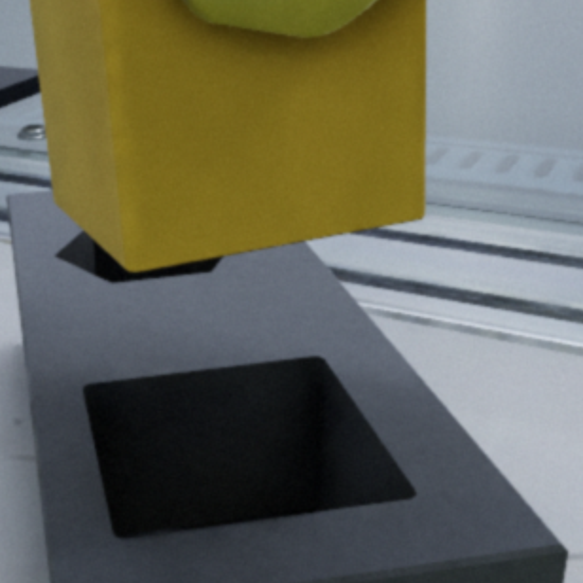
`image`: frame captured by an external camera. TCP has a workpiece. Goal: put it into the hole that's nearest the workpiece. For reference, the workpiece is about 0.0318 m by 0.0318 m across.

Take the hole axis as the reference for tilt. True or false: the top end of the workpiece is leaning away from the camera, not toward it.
True
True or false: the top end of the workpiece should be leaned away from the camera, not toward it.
False
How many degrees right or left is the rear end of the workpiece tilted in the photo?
2.5° left.
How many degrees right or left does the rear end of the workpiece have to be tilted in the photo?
2.5° right.
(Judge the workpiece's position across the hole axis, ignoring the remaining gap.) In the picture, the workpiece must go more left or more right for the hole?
More right
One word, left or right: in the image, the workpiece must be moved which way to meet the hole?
right
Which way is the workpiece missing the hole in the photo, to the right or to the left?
It's missing it to the left.
